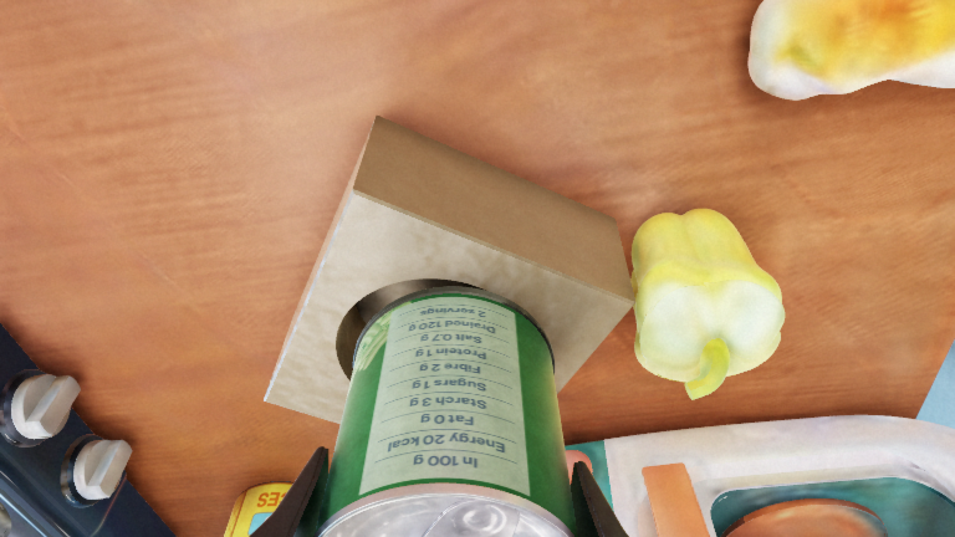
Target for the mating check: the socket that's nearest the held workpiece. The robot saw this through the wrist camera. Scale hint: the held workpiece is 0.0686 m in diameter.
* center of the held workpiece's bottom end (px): [454, 368]
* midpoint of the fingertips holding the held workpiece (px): [455, 472]
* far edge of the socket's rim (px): [431, 419]
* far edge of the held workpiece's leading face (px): [447, 438]
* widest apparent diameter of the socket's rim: 201 px
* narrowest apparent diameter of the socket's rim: 139 px
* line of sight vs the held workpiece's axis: 41.1°
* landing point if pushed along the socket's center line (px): [455, 356]
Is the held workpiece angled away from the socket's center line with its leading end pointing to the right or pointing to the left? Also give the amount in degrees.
1.0° left
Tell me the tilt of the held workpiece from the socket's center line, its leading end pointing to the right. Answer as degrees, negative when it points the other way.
-1.0
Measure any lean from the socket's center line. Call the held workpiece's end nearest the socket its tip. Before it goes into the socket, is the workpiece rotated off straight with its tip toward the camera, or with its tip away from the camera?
It's rotated with its tip away from the camera.
